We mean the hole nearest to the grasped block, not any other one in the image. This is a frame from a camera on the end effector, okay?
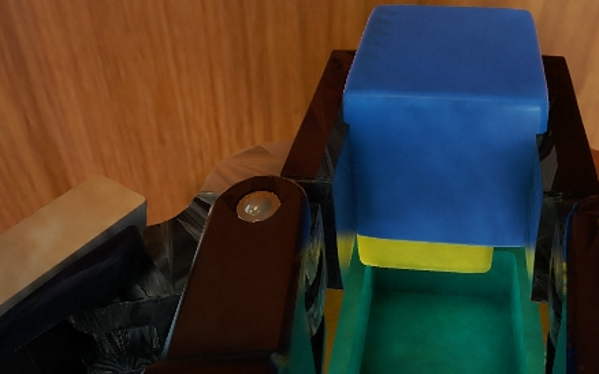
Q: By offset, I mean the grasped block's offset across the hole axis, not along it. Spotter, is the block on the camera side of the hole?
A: No

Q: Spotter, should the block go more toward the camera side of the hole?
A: Yes
